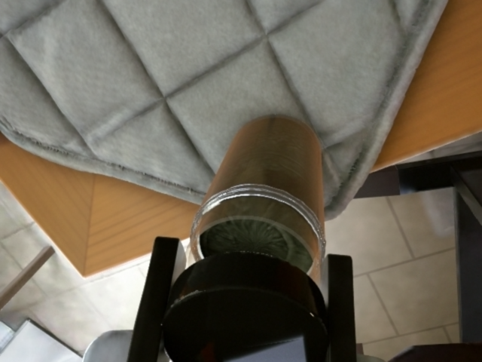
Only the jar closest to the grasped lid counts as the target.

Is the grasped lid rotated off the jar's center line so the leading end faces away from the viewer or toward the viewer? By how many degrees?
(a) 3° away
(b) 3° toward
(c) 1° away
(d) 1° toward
b
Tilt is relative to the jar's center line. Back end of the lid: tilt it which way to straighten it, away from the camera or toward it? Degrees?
Toward the camera, 3°
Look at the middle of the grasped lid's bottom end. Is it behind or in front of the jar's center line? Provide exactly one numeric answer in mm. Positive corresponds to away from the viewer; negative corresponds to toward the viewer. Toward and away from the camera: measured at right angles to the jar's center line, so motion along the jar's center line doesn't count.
9
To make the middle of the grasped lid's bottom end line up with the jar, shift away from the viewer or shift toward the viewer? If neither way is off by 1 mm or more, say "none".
Toward
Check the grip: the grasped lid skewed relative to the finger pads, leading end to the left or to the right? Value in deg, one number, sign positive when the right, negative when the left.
1
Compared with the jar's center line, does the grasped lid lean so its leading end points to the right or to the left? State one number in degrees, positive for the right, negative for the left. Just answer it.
-5
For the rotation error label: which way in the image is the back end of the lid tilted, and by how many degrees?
Right, 5°
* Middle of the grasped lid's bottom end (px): [246, 309]
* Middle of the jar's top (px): [250, 273]
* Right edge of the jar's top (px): [319, 289]
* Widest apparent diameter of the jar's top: 139 px
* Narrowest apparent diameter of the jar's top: 106 px
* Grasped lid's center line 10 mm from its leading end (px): [244, 339]
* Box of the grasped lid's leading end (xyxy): [170, 251, 325, 357]
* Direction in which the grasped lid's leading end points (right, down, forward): [0.08, -0.52, 0.85]
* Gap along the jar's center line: 5 mm
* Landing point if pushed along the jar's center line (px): [249, 296]
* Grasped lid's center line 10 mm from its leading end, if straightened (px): [241, 337]
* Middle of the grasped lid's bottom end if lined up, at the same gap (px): [247, 286]
